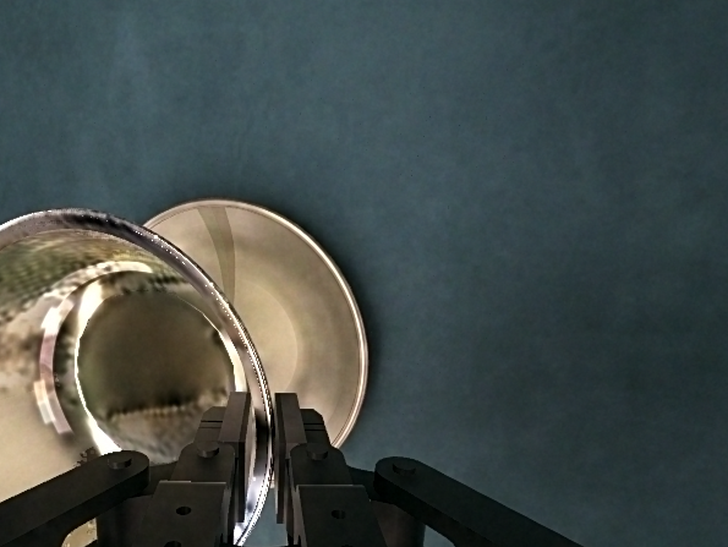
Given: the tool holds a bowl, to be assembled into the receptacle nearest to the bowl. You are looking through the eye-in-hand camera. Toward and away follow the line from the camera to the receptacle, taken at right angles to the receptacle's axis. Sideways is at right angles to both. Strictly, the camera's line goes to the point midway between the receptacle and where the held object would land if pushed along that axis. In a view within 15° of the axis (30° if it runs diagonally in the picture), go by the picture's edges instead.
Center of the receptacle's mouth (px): (218, 353)
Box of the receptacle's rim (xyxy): [105, 206, 359, 483]
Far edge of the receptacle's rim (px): (123, 402)
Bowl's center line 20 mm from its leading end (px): (124, 394)
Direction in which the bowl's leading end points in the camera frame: [0.32, -0.21, 0.92]
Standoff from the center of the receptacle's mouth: 36.9 mm
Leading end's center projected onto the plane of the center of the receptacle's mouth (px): (200, 355)

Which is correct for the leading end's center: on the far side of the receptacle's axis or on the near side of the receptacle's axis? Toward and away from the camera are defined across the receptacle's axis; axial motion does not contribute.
Far side

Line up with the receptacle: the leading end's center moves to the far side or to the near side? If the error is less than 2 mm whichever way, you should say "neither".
Near side

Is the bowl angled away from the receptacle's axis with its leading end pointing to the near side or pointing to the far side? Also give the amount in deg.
5° to the far side

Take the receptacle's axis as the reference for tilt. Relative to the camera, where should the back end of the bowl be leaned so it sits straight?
Away from the camera
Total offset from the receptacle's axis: 9.6 mm
